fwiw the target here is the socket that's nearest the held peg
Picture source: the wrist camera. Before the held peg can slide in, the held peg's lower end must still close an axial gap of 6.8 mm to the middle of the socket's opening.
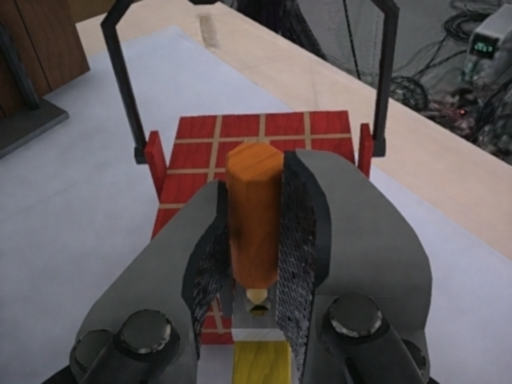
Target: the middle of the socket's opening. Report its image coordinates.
(258, 304)

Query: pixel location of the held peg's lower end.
(257, 299)

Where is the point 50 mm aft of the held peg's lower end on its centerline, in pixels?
(255, 186)

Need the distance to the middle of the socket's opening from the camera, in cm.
16.9 cm

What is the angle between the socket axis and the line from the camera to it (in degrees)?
34 degrees

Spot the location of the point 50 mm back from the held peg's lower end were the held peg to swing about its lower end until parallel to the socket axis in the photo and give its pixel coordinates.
(242, 179)

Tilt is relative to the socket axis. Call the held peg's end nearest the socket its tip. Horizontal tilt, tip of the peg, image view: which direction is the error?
Left

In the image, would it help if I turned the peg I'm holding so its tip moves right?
Yes

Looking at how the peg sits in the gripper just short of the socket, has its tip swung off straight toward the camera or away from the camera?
Its tip has swung 3° away from the camera.

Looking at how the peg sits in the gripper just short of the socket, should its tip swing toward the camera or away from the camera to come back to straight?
Its tip should swing 3° toward the camera.

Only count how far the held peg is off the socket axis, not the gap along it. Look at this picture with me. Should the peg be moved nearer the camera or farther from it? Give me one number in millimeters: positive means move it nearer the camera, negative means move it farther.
-3 mm
